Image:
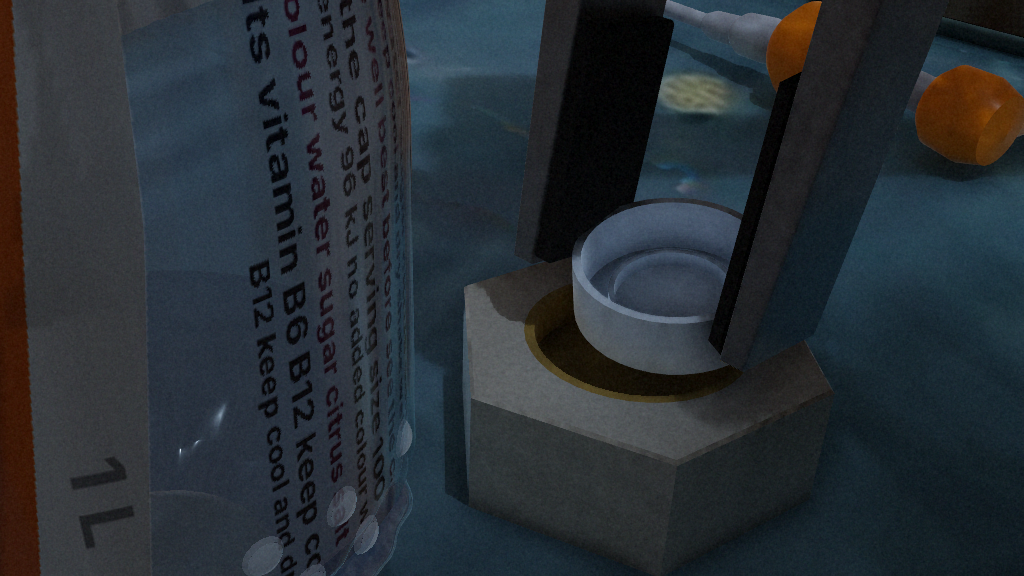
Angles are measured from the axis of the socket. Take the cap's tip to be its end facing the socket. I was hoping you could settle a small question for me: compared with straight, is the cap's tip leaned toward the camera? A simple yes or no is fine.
No
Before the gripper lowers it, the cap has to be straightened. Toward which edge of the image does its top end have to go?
Right
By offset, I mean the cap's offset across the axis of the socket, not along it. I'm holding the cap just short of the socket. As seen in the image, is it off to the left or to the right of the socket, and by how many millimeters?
To the right, 5 mm
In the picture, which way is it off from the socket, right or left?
right
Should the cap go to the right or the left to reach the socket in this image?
The left
